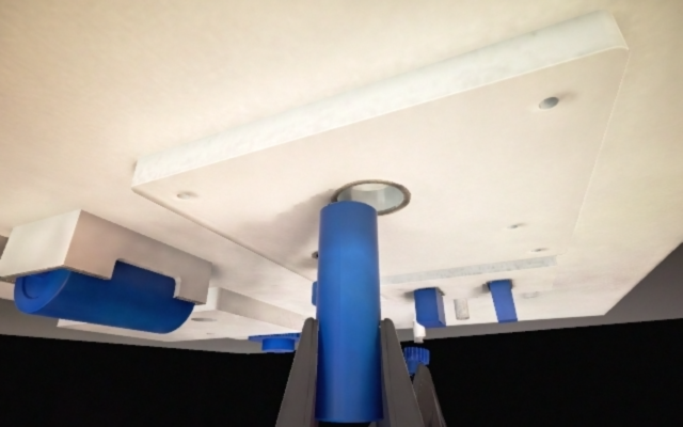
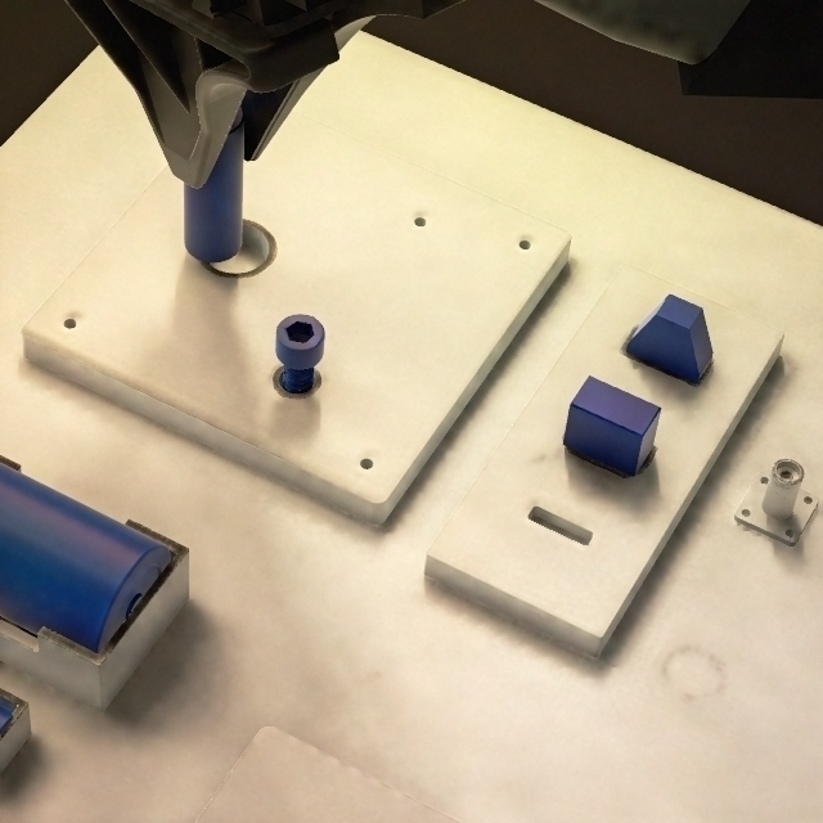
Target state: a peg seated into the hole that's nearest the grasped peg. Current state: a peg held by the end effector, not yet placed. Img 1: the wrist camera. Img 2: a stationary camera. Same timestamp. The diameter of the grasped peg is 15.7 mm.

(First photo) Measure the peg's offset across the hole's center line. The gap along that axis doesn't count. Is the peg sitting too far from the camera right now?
No
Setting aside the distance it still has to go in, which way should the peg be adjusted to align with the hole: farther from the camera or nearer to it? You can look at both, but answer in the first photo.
Farther
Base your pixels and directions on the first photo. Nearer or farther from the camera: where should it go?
farther
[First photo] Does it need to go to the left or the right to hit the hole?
right
